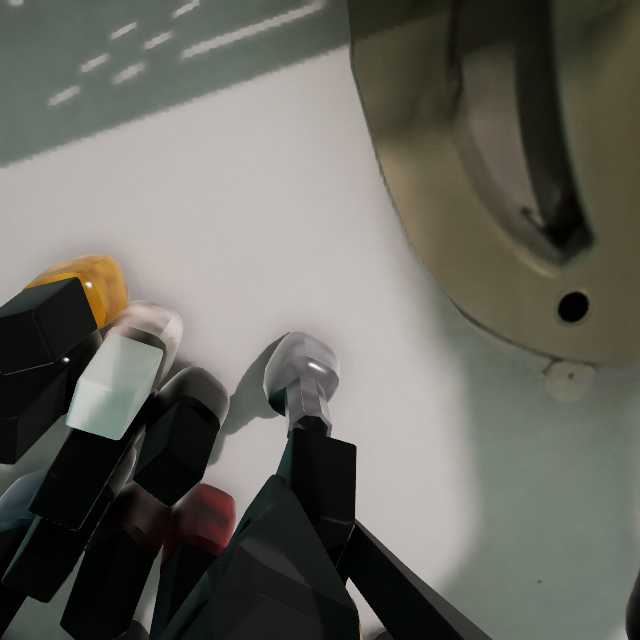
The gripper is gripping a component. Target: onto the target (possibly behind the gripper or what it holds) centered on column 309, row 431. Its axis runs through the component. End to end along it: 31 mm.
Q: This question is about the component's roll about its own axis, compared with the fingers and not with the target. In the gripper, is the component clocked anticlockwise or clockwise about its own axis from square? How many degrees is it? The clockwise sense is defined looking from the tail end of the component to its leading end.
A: 15° anticlockwise
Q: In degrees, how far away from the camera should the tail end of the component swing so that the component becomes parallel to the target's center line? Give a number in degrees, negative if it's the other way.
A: -2
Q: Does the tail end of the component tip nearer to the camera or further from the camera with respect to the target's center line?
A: further
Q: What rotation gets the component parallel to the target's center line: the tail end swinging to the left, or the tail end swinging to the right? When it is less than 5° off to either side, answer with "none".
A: right
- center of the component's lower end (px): (315, 463)
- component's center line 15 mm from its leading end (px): (313, 497)
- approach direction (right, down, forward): [-0.09, -0.29, 0.95]
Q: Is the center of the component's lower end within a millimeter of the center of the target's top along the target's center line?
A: no
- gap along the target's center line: 20.0 mm
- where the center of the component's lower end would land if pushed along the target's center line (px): (310, 430)
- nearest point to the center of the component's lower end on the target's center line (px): (314, 465)
